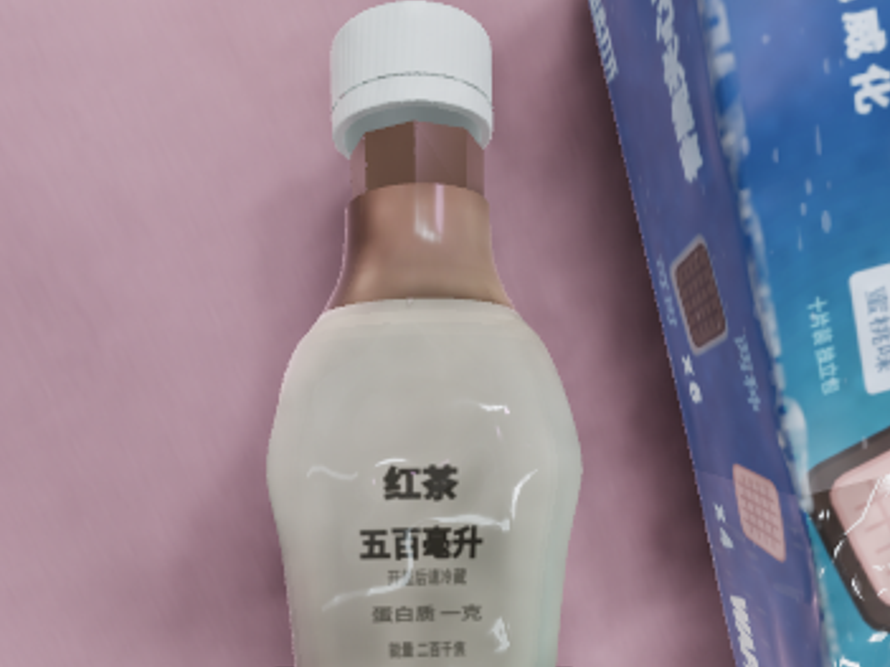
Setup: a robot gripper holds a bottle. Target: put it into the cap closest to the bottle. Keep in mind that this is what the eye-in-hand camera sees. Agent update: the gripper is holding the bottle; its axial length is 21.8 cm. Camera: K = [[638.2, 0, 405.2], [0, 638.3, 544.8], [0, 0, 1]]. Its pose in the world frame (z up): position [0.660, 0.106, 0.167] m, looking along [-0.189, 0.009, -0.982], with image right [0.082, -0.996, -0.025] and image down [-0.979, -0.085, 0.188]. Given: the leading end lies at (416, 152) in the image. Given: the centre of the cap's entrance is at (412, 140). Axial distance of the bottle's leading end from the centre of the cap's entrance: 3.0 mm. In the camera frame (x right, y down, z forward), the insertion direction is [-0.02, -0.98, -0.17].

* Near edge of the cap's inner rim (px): (411, 105)
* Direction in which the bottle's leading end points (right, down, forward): [-0.01, -0.99, -0.16]
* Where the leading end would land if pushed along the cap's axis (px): (416, 135)
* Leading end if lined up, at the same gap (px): (412, 157)
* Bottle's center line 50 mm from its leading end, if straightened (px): (421, 416)
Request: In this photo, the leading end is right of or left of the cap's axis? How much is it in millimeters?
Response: Right, 0.9 mm
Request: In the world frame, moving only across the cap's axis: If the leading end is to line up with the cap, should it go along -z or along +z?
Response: -z
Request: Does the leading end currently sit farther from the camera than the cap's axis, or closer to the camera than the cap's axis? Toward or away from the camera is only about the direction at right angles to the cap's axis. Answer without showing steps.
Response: Closer
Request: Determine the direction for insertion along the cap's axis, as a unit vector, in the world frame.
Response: [0.99, 0.10, -0.01]
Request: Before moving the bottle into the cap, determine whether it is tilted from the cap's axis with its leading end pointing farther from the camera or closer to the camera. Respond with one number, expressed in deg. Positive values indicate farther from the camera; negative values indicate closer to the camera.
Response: 1
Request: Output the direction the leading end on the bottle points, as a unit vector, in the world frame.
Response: [0.99, 0.10, -0.03]
